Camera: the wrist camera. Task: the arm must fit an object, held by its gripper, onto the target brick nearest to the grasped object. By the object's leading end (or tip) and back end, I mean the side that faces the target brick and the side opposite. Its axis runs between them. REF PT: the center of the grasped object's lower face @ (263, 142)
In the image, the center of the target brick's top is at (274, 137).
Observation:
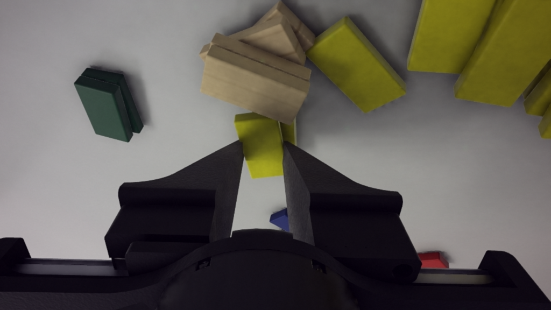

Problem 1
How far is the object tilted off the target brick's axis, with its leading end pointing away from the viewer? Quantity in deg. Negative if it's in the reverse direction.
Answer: 10
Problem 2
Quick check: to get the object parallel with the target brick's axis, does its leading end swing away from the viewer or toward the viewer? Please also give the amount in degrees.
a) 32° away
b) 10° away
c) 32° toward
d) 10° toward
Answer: d
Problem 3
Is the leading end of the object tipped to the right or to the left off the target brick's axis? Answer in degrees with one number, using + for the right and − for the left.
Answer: -10
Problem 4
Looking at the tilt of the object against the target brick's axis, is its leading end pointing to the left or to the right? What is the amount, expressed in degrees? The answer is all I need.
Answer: 10° left
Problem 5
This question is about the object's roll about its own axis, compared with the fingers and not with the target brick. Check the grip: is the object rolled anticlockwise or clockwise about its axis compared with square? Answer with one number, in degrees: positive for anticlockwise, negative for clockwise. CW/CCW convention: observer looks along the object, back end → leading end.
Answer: 12
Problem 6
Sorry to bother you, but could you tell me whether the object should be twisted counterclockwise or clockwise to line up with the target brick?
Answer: Clockwise
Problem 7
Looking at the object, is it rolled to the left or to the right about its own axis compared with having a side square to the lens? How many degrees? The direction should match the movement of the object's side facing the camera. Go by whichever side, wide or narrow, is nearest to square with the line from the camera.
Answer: 12° left
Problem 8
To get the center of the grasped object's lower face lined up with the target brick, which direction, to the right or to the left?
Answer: Right
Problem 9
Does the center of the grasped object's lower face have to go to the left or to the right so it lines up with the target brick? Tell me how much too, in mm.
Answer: 5 mm right
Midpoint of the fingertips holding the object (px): (263, 147)
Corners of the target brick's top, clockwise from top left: (250, 107), (293, 112), (294, 162), (258, 157)
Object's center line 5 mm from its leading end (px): (263, 148)
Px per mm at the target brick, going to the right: 1.9
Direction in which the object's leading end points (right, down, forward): [-0.01, -0.71, 0.71]
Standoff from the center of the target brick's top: 5 mm
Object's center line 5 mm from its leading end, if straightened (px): (261, 149)
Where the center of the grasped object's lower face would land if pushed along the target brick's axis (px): (265, 135)
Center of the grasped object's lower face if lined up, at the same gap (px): (272, 143)
